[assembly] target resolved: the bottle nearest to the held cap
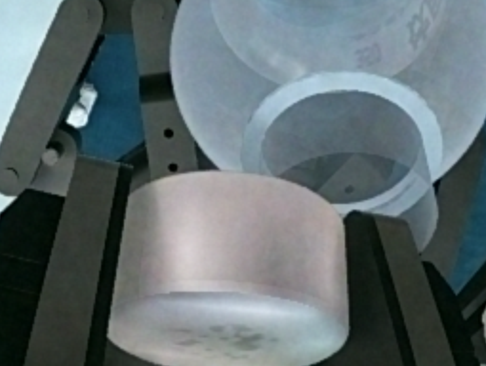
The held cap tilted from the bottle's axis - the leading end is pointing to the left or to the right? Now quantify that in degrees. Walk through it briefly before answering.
Leading end at [228, 234]
10 mm back along its center line: [225, 304]
If it were straight, that would be at [220, 294]
The difference has a component of 3.1 px to the right
At about 8.21 px/mm, that's 3.1 / 8.21 = 0.4 mm
Its tail end leans asin(0.4 / 10) = 2° that way, so its leading end points to the left
So: left, 2 degrees
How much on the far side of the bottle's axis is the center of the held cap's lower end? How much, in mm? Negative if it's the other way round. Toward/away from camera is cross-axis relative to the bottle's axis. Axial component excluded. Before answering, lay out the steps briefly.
Leading end at [228, 234], bottle at [342, 159]
Gap along the axis ≈ 17.2 mm
Pushed straight on, it lands at [239, 151]
Its miss has a component of 4.4 px nearer to the camera
Scale that way ≈ 5.12 px/mm
Offset = 4.4 / 5.12 = 0.9 mm
So: -0.9
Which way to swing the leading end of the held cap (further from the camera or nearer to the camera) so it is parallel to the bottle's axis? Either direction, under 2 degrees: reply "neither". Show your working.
Leading end at [228, 234]
10 mm back along its center line: [225, 304]
If it were straight, that would be at [220, 294]
The difference has a component of 12.5 px further from the camera
At about 4.98 px/mm, that's 12.5 / 4.98 = 2.5 mm
Its tail end leans asin(2.5 / 10) = 14° that way, so its leading end points nearer to the camera
So: further
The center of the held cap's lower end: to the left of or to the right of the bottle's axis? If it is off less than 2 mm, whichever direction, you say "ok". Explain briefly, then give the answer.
Leading end at [228, 234], bottle at [342, 159]
Gap along the axis ≈ 17.2 mm
Pushed straight on, it lands at [239, 151]
Its miss has a component of 102.8 px to the left
Scale that way ≈ 6.62 px/mm
Offset = 102.8 / 6.62 = 15.5 mm
So: left
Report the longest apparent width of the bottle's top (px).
203 px
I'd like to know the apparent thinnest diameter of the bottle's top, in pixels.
156 px
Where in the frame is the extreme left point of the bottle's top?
[239, 156]
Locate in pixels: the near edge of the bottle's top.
[350, 71]
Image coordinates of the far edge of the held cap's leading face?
[233, 282]
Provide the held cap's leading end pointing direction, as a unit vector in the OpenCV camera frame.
[0.04, -0.77, 0.64]
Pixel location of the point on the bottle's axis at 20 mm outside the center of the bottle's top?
[347, 259]
